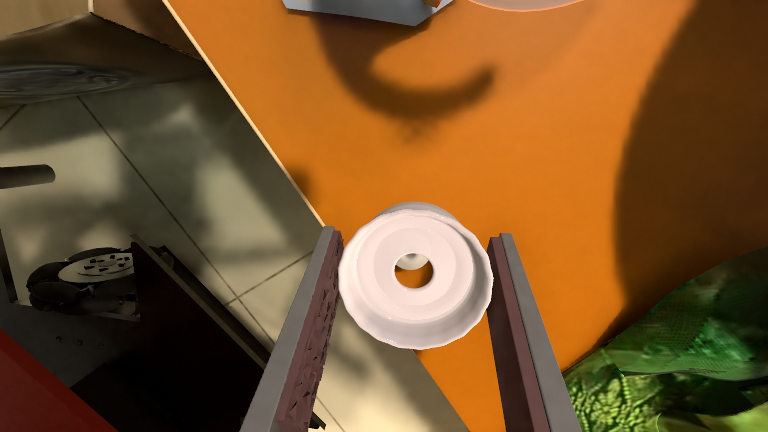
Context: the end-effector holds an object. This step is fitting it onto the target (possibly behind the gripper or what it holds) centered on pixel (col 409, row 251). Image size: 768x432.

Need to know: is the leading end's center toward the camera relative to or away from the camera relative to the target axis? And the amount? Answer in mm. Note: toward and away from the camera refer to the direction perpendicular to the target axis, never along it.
toward, 1.8 mm
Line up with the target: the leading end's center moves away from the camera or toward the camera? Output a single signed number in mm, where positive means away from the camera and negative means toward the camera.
1.8
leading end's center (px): [414, 255]
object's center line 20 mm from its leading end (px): [413, 279]
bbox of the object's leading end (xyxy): [360, 201, 470, 304]
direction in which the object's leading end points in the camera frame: [0.11, -0.27, 0.96]
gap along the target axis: 7.8 mm
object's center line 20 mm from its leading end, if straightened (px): [414, 279]
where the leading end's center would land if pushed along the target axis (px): [414, 247]
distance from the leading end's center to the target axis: 2.5 mm
